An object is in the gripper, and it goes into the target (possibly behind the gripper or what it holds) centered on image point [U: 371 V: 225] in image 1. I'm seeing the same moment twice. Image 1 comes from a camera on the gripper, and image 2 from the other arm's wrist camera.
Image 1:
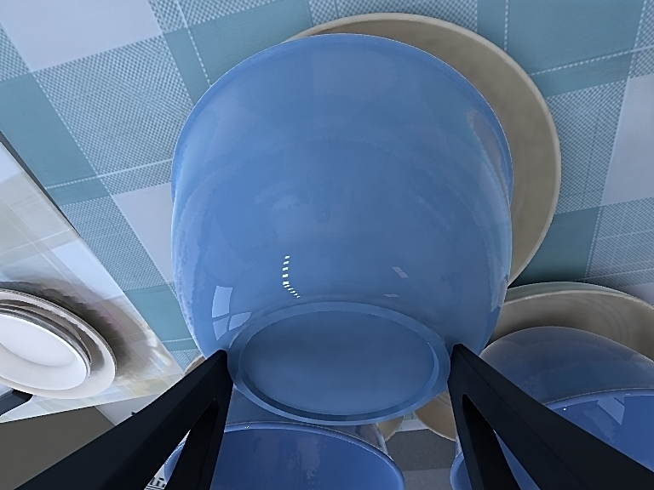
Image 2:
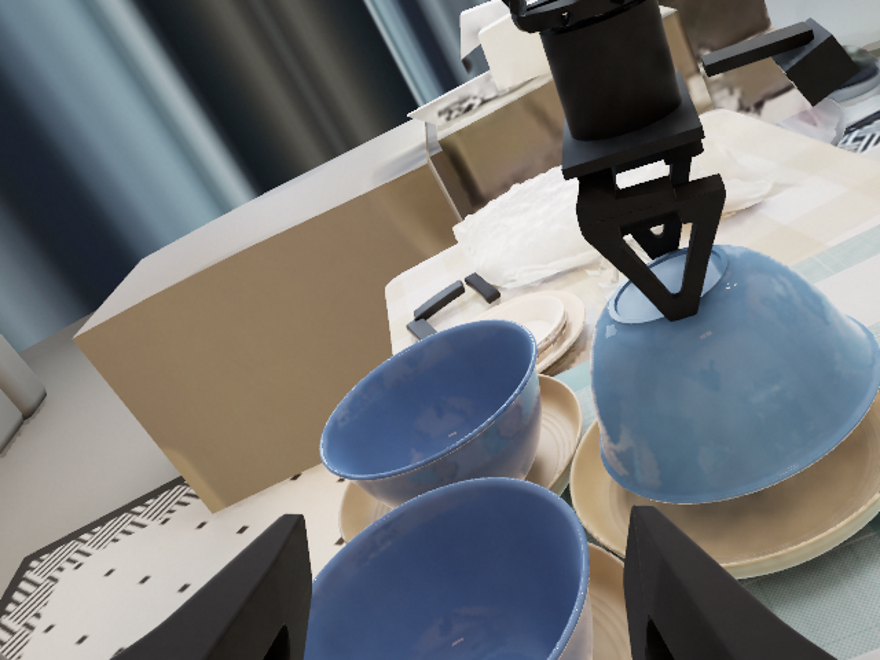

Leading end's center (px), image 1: (338, 222)
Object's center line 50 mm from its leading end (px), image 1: (338, 291)
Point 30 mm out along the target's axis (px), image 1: (376, 255)
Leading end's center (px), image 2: (729, 398)
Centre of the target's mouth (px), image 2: (726, 435)
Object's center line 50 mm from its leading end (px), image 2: (694, 334)
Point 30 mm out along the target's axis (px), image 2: (709, 396)
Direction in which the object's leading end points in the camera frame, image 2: [0.53, 0.77, 0.36]
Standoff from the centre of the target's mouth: 11.7 mm
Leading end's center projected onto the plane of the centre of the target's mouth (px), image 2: (736, 412)
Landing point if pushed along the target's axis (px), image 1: (338, 212)
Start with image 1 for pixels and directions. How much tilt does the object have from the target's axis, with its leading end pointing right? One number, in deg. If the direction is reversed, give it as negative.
+1
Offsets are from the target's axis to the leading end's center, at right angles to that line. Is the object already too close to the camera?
Yes
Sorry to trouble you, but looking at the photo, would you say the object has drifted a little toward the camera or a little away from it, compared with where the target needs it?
toward
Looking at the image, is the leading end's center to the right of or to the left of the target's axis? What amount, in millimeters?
Left, 17.6 mm
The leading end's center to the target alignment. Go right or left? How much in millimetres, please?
Right, 17.6 mm
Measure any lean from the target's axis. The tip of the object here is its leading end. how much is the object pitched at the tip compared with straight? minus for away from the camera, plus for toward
+5°
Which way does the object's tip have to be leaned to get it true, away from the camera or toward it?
Away
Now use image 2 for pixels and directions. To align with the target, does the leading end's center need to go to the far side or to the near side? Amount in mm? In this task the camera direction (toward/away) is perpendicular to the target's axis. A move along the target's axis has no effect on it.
Near side, 17.5 mm
